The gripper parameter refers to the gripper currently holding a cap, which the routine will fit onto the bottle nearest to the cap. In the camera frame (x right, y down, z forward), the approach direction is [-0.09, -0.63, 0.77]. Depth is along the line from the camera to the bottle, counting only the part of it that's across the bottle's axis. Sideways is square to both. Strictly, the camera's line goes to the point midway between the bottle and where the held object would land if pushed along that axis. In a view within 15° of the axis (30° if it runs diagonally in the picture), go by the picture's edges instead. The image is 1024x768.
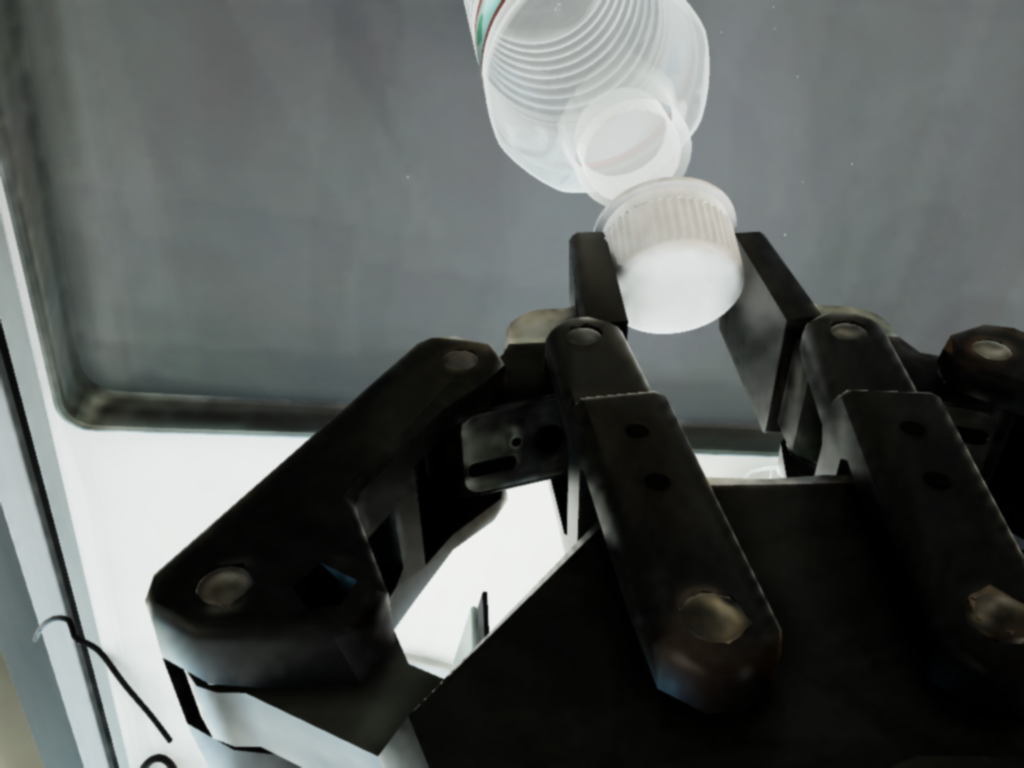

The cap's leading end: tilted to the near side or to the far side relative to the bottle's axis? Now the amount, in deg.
12 degrees to the near side
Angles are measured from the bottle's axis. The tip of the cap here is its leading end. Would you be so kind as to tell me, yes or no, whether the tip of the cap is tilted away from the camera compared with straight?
No
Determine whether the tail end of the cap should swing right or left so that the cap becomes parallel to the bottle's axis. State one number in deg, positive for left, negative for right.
-10
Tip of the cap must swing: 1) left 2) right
1
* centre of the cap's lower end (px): (663, 229)
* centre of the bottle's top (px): (632, 157)
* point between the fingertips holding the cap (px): (661, 276)
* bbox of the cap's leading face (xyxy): [593, 174, 735, 277]
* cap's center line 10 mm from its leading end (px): (670, 267)
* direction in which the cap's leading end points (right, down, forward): [-0.03, -0.81, 0.58]
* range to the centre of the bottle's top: 20.0 cm
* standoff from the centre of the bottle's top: 33 mm
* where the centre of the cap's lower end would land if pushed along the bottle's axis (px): (629, 156)
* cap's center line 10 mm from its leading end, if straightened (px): (675, 256)
